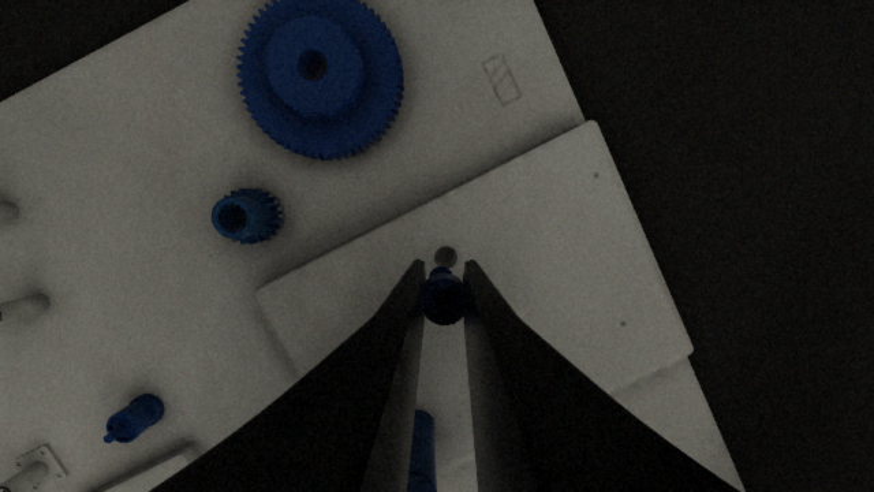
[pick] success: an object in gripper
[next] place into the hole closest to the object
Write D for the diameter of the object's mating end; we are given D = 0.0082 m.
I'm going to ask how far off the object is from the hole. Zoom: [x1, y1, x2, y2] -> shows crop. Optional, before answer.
[360, 220, 500, 360]
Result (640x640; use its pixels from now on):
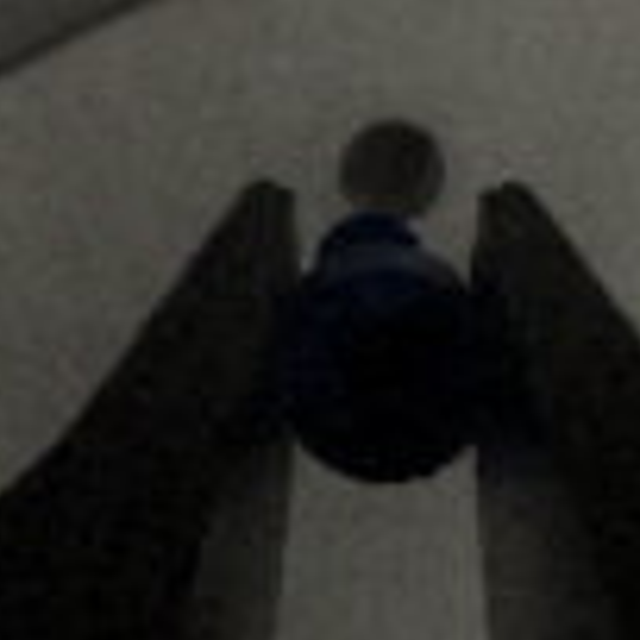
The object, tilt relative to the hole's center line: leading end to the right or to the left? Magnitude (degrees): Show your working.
Leading end at (369, 265)
20 mm back along its center line: (379, 335)
If it were straight, that would be at (381, 332)
The difference has a component of 2.5 px to the left
At about 16.15 px/mm, that's 2.5 / 16.15 = 0.2 mm
Its tail end leans asin(0.2 / 20) = 1° that way, so its leading end points to the right
Answer: right, 1°
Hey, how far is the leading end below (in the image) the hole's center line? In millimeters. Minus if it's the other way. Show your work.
Leading end at (369, 265), hole at (391, 173)
Gap along the axis ≈ 23.1 mm
Pushed straight in, it lands at (360, 209)
Its miss has a component of 36.8 px toward the bottom of the picture
Scale that way ≈ 11.44 px/mm
Offset = 36.8 / 11.44 = 3.2 mm
Answer: 3.2
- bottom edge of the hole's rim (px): (391, 224)
